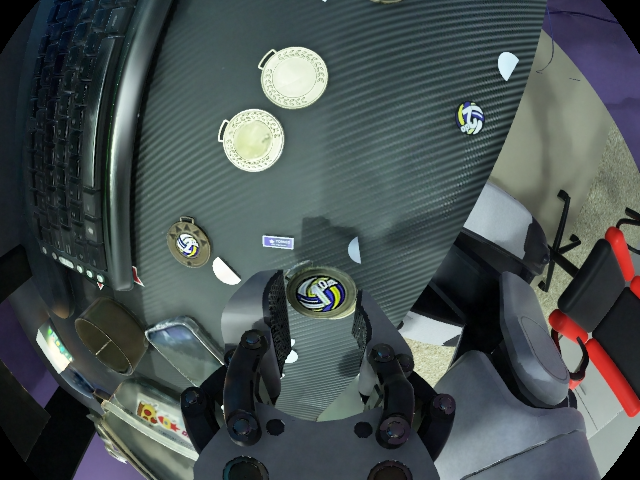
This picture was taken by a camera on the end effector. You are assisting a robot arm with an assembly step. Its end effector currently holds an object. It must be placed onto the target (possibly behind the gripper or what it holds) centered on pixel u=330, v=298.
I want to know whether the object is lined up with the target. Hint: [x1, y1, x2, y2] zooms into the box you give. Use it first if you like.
[230, 110, 450, 330]
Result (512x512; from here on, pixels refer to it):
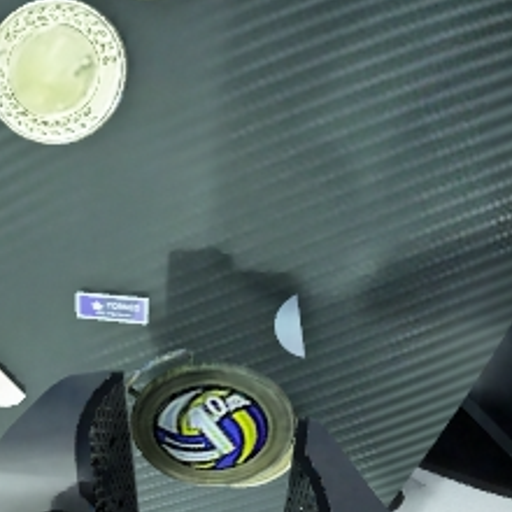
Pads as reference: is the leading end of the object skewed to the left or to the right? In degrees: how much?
Can't tell exactly from this view: probably between 34 deg left and 27 deg right. I'd look again from closer, or from another side.
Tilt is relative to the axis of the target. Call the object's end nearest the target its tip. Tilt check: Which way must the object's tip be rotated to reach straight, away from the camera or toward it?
The tip must be rotated 5° away from the camera.
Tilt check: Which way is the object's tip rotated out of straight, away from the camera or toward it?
The tip is rotated 5° toward the camera.
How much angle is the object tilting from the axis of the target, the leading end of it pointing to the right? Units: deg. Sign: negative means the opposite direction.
-1
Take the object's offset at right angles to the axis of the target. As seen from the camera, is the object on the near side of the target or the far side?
near
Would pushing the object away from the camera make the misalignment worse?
No
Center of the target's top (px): (233, 439)
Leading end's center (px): (207, 421)
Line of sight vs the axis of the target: 39 deg
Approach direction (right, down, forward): [0.04, -0.43, 0.90]
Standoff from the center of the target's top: 30.4 mm
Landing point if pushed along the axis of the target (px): (212, 356)
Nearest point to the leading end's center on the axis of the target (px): (232, 509)
